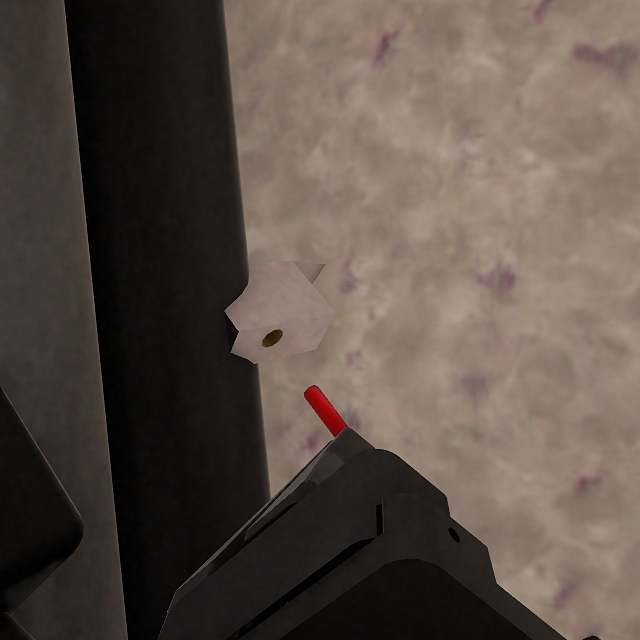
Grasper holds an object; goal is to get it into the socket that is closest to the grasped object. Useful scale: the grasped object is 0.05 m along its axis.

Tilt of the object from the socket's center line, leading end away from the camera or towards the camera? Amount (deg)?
towards, 19°
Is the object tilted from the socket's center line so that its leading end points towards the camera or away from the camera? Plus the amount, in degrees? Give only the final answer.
towards, 19°
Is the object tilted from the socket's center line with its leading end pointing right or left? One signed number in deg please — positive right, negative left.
0
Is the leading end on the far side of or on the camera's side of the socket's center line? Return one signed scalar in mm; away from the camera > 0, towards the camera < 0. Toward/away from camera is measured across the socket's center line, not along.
3.0
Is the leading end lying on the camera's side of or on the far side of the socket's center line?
far side
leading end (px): (308,387)
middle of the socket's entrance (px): (272,338)
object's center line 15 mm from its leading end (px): (333,421)
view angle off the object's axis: 85°
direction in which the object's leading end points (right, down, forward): [-0.60, -0.78, 0.17]
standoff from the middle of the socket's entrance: 23.7 mm
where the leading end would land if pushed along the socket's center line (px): (274,341)
